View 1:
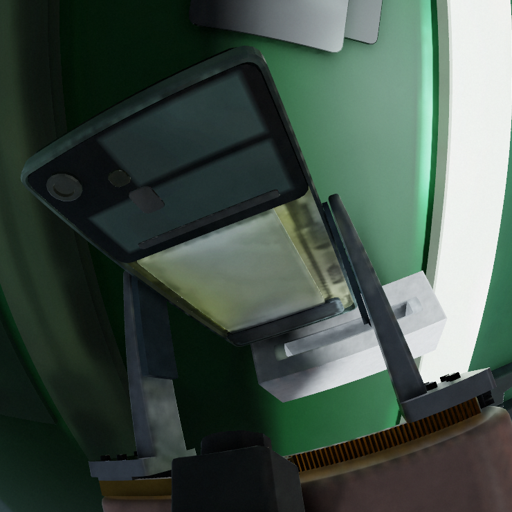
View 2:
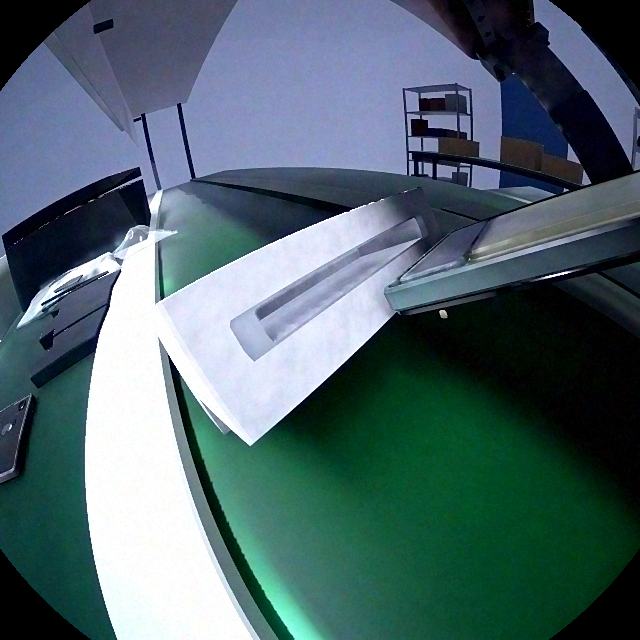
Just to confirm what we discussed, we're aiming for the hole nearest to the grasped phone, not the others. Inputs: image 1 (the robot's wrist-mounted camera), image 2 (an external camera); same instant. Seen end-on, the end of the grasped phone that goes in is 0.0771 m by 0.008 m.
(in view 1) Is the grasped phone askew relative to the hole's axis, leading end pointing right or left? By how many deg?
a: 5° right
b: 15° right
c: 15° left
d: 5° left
a
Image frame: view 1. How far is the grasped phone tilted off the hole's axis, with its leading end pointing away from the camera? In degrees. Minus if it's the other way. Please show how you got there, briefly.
Leading end at (295, 324)
50 mm back along its center line: (266, 292)
If it were straight, that would be at (272, 283)
The difference has a component of 5.0 px toward the camera
At about 1.77 px/mm, that's 5.0 / 1.77 = 2.8 mm
Its rear end leans asin(2.8 / 50) = 3° that way, so its leading end points away from the camera
=> 3
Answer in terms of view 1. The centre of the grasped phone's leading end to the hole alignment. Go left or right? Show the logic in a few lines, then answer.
Leading end at (295, 324), hole at (348, 329)
Gap along the axis ≈ 3.8 mm
Pushed straight in, it lands at (296, 326)
Its miss has a component of 47.1 px left
Scale that way ≈ 1.7 px/mm
Offset = 47.1 / 1.7 = 27.7 mm
=> Right
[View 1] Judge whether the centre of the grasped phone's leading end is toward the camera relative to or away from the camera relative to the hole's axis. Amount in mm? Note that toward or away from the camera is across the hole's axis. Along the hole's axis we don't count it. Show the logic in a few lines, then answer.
View 1: leading end at (295, 324), hole at (348, 329)
View 2: leading end at (429, 262), hole at (366, 260)
Let g be the gap along the axis, d the offset away from view 1's camera, and s the offset to the right in view 1
s ≈ -27.7 mm
In view 1 it looks 10.7 mm out along the axis: 0.38 g + 0.91 d + 0.16 s = 10.7
In view 2 it looks 22.8 mm out along the axis: 0.76 g + 0.16 d - 0.63 s = 22.8
Solving: g = 3.9 mm, d = 15.0 mm
=> Away, 15.0 mm
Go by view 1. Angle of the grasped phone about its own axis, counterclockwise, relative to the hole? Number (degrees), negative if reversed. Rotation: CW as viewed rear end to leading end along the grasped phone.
-1
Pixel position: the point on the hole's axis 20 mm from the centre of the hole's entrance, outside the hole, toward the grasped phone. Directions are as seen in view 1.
(345, 316)
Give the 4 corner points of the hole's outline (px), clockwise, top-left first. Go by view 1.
(283, 343), (407, 300), (413, 313), (286, 357)
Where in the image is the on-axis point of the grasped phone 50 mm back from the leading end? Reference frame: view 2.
(556, 222)
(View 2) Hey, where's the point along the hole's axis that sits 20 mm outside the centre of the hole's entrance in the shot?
(422, 242)
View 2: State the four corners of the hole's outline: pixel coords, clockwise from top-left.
(253, 310), (414, 217), (423, 236), (272, 344)
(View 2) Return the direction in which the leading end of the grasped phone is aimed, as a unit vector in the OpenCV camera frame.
[-0.62, 0.16, 0.77]
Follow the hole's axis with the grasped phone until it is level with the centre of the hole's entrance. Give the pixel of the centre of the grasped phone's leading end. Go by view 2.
(420, 264)
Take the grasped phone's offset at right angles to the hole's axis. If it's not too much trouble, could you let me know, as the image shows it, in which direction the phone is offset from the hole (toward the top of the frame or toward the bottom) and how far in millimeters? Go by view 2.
Toward the bottom of the frame, 6.3 mm
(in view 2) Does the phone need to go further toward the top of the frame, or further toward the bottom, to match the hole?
Further toward the top
